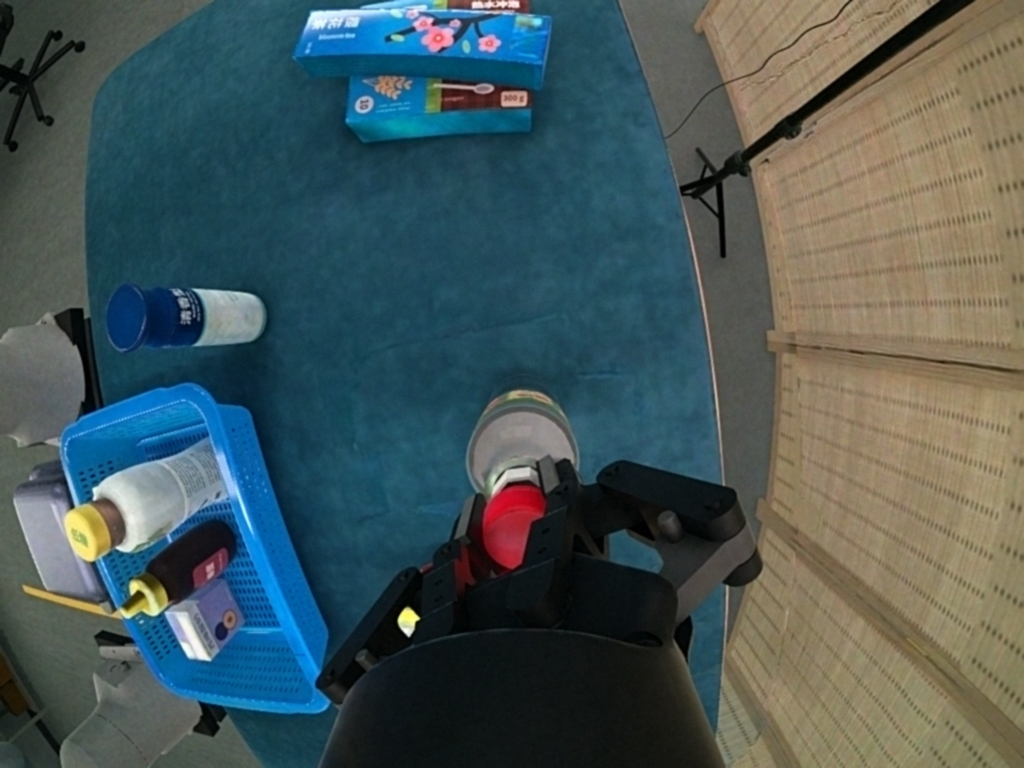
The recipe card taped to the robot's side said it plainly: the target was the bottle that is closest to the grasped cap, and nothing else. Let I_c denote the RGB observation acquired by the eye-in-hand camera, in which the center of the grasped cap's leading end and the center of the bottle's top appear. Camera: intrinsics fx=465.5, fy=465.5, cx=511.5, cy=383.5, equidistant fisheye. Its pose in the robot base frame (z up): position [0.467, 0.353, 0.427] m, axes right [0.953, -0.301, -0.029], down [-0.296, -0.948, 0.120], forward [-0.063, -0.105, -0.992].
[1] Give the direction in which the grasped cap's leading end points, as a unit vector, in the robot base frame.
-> [0.01, 0.10, -1.00]
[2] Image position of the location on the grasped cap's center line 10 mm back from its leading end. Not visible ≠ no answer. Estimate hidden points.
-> (522, 532)
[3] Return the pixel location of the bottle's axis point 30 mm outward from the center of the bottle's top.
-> (521, 535)
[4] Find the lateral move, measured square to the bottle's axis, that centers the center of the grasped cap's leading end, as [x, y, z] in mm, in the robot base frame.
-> [1.3, 4.6, 0.0]
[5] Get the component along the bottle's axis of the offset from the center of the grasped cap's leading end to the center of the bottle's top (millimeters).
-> 5
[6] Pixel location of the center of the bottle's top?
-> (521, 504)
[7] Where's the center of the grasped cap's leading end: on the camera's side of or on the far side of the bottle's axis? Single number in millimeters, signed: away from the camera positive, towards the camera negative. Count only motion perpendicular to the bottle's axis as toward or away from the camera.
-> 5
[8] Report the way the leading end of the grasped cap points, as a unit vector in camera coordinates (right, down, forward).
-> [0.01, -0.22, 0.98]
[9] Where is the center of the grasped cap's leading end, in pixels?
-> (522, 519)
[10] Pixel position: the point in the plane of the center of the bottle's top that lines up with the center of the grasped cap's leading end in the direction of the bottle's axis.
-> (522, 515)
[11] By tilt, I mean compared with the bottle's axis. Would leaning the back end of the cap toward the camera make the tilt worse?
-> No
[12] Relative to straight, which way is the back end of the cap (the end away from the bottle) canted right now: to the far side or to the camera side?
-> Far side
